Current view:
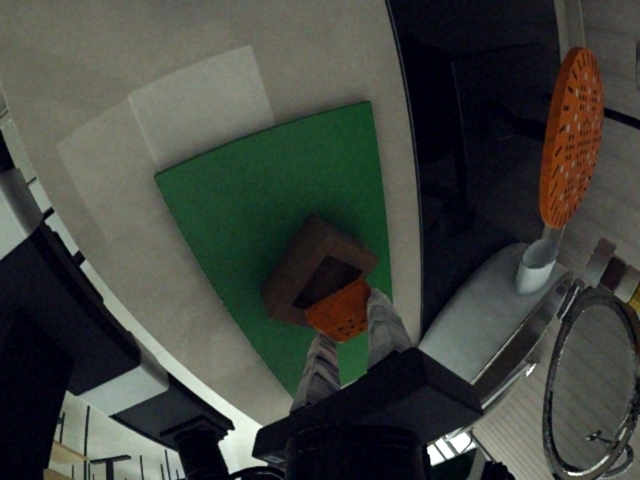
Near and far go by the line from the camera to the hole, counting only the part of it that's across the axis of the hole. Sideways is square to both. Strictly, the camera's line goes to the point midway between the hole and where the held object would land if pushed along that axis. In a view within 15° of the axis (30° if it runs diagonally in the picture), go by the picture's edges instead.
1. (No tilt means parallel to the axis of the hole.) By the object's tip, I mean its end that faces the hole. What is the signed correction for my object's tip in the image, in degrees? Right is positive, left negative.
-14.6°
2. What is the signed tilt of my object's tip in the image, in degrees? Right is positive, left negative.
14.6°
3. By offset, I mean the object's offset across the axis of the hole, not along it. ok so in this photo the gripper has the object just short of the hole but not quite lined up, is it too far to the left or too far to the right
too far to the right
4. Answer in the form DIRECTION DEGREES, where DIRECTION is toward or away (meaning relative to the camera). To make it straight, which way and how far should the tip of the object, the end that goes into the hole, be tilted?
away 2.1
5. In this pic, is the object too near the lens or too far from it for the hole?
Too far
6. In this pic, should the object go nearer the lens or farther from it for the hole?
Nearer
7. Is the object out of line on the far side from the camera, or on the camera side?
On the far side from the camera, 6.7 mm.
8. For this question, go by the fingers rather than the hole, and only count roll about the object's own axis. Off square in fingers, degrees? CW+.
+14.9°
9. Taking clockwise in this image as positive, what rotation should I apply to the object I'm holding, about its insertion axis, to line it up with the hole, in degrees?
-16.7°
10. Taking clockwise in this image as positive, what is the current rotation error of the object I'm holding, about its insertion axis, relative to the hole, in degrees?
+16.7°
